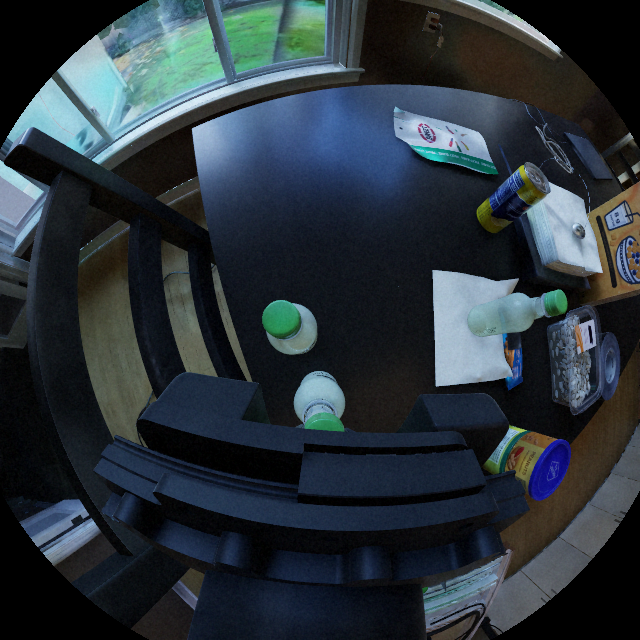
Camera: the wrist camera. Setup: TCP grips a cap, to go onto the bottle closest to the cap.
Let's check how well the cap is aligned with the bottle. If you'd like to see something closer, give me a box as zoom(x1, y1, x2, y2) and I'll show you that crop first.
zoom(270, 370, 370, 470)
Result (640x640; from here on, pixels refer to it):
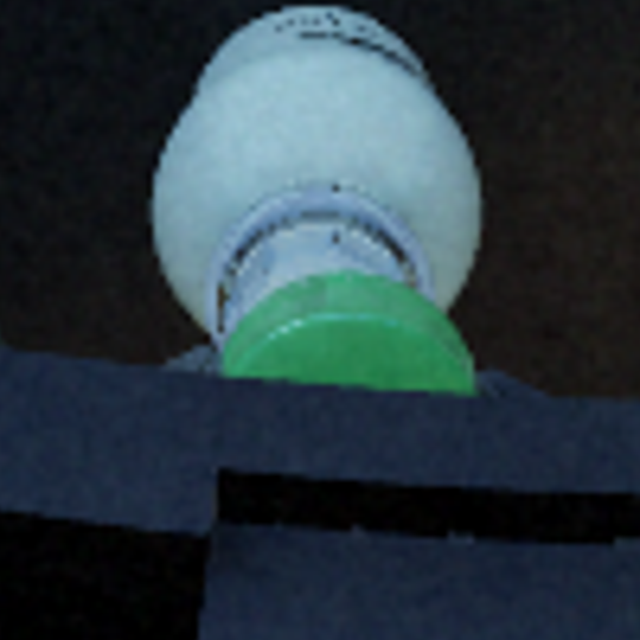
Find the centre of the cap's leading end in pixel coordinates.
x=345, y=393
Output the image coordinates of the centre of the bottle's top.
x=321, y=344
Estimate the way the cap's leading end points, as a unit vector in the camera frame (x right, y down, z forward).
[0.01, 0.18, 0.98]
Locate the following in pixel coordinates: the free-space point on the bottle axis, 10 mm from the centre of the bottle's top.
x=322, y=372
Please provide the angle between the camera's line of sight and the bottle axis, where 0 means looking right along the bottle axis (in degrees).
16°
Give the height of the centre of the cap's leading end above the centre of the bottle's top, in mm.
7.0 mm
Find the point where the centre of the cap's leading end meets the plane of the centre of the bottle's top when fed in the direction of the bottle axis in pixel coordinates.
x=343, y=372
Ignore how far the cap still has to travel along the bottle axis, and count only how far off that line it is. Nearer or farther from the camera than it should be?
farther
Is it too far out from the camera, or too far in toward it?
Too far out from the camera, 3.3 mm.
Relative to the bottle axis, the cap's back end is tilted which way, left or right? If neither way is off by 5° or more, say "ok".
ok
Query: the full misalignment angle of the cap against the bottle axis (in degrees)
3°
